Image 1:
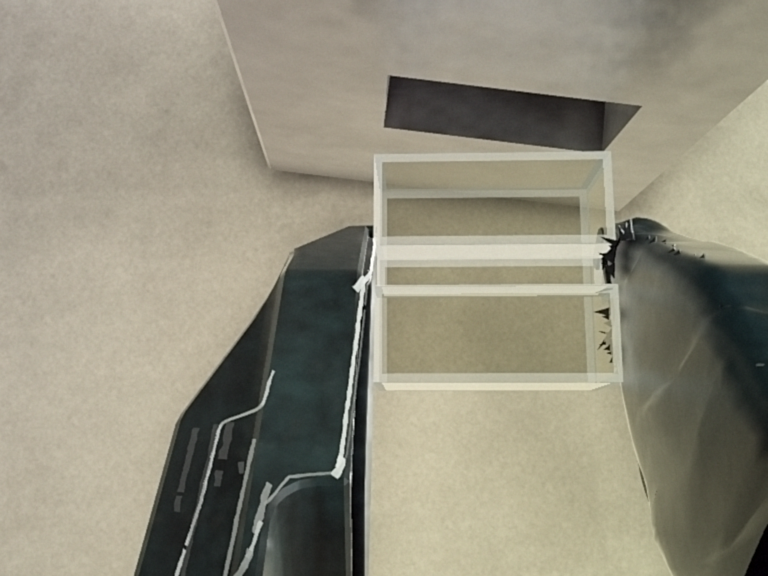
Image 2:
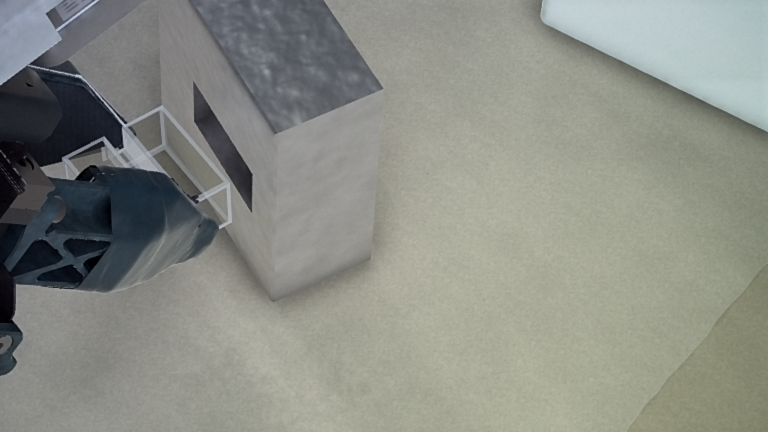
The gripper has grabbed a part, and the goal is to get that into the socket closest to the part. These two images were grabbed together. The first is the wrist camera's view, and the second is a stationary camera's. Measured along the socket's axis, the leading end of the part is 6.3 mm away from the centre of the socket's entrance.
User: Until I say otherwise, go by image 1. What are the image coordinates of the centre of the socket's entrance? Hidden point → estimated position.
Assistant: (503, 117)
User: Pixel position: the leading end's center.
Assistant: (486, 172)
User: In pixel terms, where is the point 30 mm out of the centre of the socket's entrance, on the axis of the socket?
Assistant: (481, 349)
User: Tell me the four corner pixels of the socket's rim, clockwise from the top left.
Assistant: (387, 74), (642, 105), (601, 153), (383, 127)
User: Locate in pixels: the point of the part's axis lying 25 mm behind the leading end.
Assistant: (491, 363)
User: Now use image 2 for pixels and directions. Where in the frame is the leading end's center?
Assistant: (197, 163)
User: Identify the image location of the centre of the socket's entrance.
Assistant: (222, 147)
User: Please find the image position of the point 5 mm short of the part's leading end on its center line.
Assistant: (179, 172)
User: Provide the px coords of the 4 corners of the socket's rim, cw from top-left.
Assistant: (193, 80), (252, 173), (252, 214), (193, 121)
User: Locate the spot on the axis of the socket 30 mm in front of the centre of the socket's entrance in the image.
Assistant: (107, 195)
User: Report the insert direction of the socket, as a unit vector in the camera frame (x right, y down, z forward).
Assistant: [0.87, -0.38, 0.31]
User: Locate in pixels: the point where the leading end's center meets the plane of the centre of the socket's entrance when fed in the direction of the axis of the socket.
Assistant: (220, 153)
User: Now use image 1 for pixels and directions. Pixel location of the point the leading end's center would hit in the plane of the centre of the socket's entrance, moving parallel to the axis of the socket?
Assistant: (491, 127)
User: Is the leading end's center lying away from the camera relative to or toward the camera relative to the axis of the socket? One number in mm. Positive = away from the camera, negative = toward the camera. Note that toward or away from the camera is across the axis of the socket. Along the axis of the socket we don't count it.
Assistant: +4
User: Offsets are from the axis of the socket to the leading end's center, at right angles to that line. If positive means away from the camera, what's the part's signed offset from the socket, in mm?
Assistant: +4 mm
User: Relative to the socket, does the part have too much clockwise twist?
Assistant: No.
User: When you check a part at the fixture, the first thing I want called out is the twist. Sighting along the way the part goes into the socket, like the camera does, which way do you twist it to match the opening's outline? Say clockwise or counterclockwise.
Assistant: clockwise
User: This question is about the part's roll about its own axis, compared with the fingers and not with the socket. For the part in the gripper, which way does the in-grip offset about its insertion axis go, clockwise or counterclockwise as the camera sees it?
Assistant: counterclockwise
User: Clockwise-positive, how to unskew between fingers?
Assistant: +3.3°
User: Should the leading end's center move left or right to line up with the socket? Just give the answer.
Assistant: right
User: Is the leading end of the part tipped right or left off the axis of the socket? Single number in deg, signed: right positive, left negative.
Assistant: -6.4
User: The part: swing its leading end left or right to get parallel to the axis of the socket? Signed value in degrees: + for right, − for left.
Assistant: +6.4
